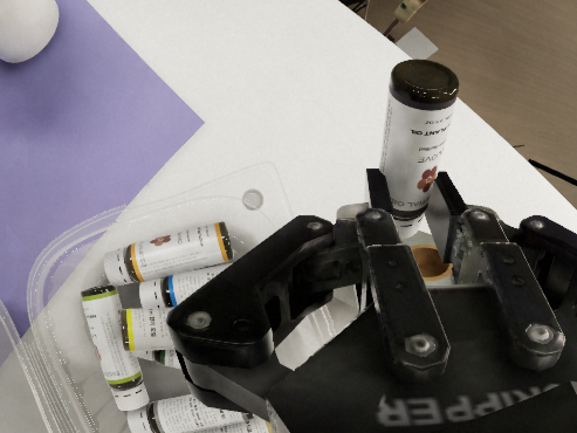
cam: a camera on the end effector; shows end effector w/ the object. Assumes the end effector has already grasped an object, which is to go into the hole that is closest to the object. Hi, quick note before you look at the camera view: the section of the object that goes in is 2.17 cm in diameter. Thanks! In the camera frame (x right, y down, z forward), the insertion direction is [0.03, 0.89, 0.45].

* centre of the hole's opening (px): (425, 261)
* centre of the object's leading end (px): (398, 221)
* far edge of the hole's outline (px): (426, 247)
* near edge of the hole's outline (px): (425, 277)
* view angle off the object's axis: 39°
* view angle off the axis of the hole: 52°
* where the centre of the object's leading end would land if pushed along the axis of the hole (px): (396, 266)
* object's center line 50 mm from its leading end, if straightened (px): (400, 118)
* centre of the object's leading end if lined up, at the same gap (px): (429, 216)
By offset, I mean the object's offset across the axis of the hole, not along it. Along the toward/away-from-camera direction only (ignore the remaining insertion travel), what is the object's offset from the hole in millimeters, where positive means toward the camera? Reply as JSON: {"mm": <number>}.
{"mm": 5}
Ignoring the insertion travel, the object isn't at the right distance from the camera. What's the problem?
It's too close to the camera.
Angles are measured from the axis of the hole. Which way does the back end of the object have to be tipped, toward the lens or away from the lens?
Away from the lens
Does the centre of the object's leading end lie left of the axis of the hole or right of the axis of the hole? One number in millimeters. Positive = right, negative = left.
-15
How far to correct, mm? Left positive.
-15 mm
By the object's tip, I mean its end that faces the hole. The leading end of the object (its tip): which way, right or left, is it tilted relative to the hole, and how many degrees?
Left, 7°
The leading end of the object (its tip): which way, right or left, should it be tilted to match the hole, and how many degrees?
Right, 7°
